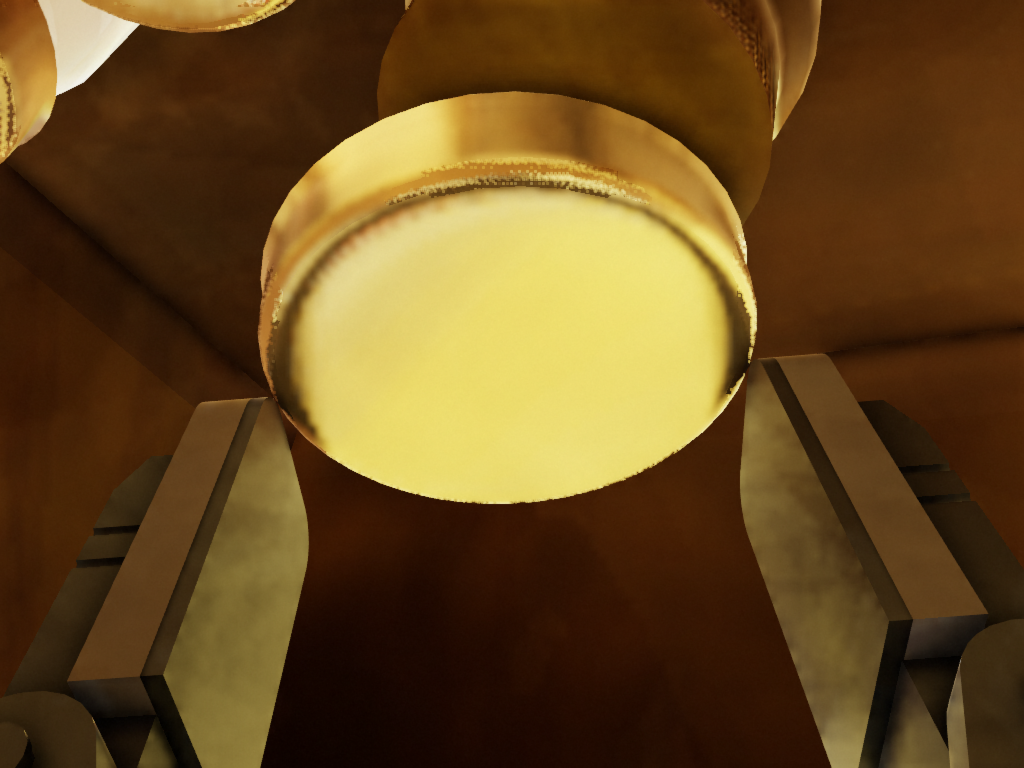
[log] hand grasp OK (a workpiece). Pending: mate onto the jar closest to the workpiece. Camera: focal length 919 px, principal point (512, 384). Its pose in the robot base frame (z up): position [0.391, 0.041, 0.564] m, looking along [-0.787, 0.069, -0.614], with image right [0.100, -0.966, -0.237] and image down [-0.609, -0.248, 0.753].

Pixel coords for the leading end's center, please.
(506, 299)

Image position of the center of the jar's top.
(566, 145)

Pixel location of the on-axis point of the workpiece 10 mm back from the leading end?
(510, 368)

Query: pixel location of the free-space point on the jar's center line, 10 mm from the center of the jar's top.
(547, 204)

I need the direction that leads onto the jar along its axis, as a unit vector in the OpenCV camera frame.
[0.24, -0.75, 0.61]

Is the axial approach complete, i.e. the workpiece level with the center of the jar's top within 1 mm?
No

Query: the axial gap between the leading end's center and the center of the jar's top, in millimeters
14.7

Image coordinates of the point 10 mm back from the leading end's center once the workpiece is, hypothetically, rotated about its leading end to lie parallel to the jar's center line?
(482, 368)

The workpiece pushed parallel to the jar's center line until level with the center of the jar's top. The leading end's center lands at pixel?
(536, 212)

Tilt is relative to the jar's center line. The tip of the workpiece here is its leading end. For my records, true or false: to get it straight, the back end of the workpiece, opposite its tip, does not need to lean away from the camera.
False

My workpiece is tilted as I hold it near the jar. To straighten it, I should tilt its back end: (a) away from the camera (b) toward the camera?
a

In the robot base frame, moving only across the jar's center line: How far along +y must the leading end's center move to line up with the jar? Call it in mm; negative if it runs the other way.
-2.2

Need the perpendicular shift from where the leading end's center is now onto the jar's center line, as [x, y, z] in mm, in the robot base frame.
[10.2, -2.2, 0.0]

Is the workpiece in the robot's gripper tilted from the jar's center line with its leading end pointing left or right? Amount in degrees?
16 degrees left

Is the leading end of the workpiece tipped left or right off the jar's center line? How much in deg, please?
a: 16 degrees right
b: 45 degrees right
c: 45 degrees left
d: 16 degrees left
d

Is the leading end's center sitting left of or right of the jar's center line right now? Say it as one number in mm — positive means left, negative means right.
0.8

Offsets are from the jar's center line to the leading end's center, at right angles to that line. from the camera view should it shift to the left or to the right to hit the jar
to the right

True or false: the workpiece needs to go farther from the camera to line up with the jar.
False

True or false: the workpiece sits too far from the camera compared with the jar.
True

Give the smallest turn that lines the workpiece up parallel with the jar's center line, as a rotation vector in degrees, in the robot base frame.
[-16, -3, 0]

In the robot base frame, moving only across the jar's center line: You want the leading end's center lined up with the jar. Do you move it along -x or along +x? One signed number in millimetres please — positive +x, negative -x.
10.2
